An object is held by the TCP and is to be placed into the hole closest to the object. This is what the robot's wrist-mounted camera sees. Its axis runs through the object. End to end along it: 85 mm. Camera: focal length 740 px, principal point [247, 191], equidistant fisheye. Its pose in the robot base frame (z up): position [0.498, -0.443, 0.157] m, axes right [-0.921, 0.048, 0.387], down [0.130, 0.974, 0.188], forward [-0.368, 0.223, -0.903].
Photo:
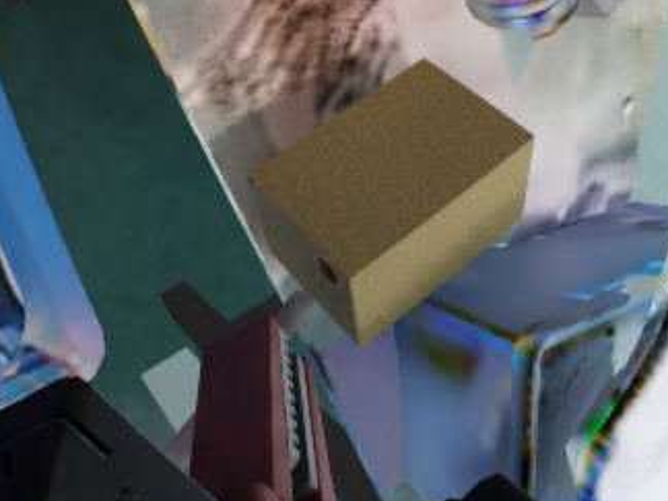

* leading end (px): [307, 295]
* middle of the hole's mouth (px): [327, 270]
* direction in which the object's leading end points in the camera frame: [0.61, -0.69, 0.38]
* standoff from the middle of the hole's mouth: 6 mm
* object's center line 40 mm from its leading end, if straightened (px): [175, 388]
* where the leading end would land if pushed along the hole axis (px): [326, 281]
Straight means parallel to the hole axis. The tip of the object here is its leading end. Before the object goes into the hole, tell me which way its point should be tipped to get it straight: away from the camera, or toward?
Toward
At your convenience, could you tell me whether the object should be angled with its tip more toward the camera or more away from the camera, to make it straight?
Toward
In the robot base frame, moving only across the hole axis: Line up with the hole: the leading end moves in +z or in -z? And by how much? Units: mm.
+z, 5 mm
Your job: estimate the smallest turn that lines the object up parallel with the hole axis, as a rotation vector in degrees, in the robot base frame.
[-6, 12, -9]
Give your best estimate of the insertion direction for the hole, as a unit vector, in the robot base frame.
[-0.90, -0.44, 0.00]
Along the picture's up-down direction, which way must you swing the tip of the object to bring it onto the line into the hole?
Downward
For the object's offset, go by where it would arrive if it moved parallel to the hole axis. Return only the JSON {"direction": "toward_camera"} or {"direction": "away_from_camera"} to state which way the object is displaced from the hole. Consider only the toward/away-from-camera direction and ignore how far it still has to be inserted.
{"direction": "away_from_camera"}
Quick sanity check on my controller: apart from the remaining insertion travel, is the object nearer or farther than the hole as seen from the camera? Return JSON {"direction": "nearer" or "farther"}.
{"direction": "farther"}
